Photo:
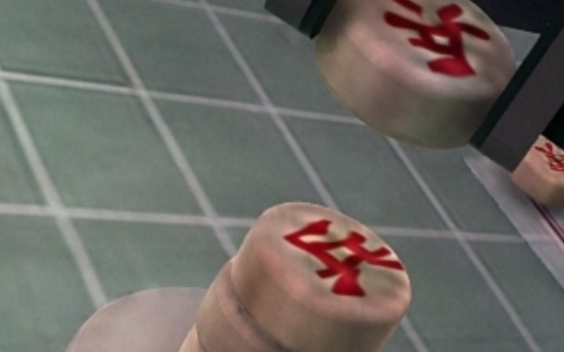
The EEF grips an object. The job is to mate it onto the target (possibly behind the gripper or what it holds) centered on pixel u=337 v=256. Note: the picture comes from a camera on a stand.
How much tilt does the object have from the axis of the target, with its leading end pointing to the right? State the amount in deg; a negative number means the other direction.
0.1

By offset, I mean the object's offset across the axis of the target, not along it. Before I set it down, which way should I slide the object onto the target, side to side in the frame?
Right

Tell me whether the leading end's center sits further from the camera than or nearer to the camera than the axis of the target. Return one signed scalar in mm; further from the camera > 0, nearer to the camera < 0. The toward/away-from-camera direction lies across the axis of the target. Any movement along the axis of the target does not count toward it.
-4.7

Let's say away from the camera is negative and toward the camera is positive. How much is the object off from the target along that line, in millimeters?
+4.7 mm

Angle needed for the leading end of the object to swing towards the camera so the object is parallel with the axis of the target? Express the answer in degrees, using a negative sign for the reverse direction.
8.2

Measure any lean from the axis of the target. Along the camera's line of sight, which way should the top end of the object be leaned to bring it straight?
Away from the camera
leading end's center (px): [399, 85]
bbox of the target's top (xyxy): [257, 199, 414, 318]
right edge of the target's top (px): [412, 301]
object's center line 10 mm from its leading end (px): [433, 27]
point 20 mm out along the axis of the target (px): [403, 149]
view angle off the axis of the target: 58.0 degrees
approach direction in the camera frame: [-0.49, 0.75, 0.45]
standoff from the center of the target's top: 30.0 mm
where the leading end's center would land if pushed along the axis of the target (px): [298, 253]
